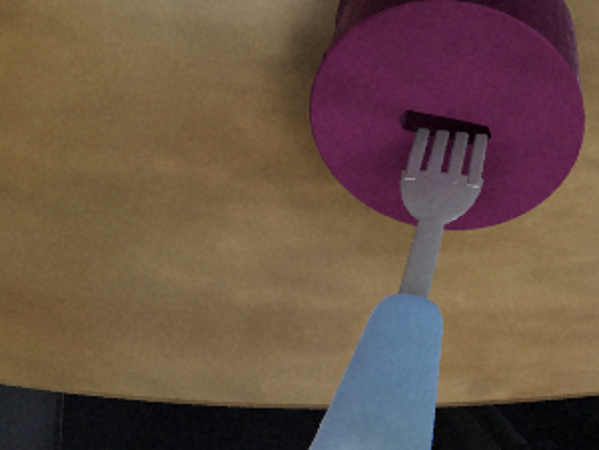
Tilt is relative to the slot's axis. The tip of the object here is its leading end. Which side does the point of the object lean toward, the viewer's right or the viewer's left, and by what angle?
The viewer's right, 2°

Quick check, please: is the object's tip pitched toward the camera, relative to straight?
Yes

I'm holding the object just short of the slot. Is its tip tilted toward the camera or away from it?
Toward the camera.

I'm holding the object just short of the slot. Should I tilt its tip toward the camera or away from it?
Away from the camera.

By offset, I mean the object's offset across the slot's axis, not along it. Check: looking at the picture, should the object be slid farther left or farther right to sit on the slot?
Farther left

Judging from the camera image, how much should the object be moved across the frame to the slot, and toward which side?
2.0 mm toward the left

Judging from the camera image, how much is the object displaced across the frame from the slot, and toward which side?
2.0 mm toward the right
